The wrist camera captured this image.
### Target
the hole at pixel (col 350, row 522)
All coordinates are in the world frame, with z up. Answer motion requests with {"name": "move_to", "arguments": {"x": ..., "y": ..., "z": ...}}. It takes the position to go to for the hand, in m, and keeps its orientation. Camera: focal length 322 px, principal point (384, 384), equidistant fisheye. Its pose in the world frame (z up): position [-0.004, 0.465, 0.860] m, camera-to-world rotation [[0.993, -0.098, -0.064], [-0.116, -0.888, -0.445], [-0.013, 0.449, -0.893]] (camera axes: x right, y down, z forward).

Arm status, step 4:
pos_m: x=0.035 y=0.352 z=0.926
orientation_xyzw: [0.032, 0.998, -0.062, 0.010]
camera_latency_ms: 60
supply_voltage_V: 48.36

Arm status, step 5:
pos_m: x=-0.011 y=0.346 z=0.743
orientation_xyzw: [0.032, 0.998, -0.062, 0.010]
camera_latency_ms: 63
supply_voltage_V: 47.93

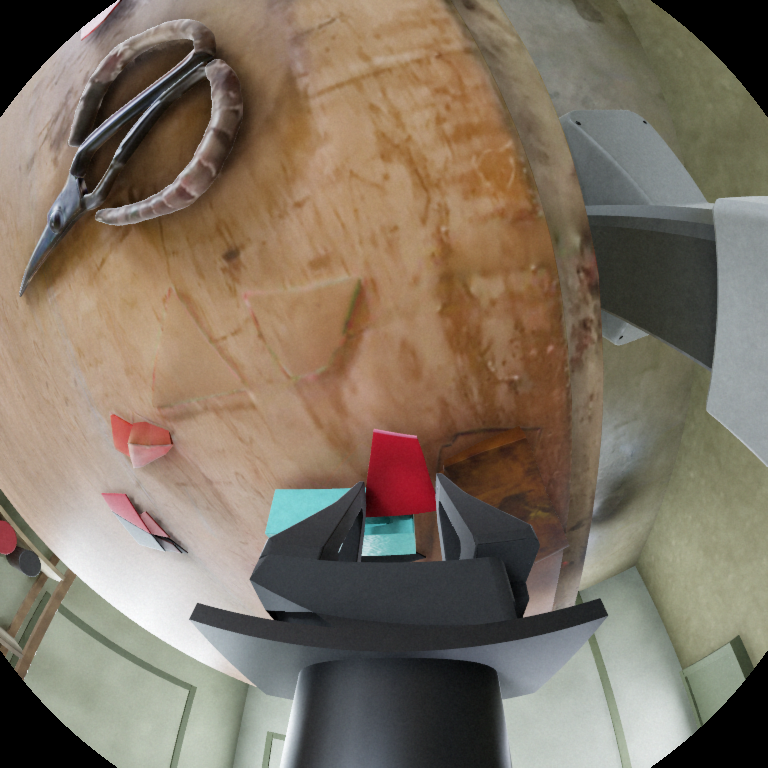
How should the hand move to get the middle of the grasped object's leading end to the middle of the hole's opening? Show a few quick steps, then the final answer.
Now at x=-0.011 y=0.346 z=0.743
Move by x=-0.029 y=-0.005 z=0.000
x: -0.011 - 0.029 = -0.040
y: 0.346 - 0.005 = 0.341
z: 0.743 + 0.000 = 0.743
Final answer: {"name": "move_to", "arguments": {"x": -0.040, "y": 0.341, "z": 0.743}}
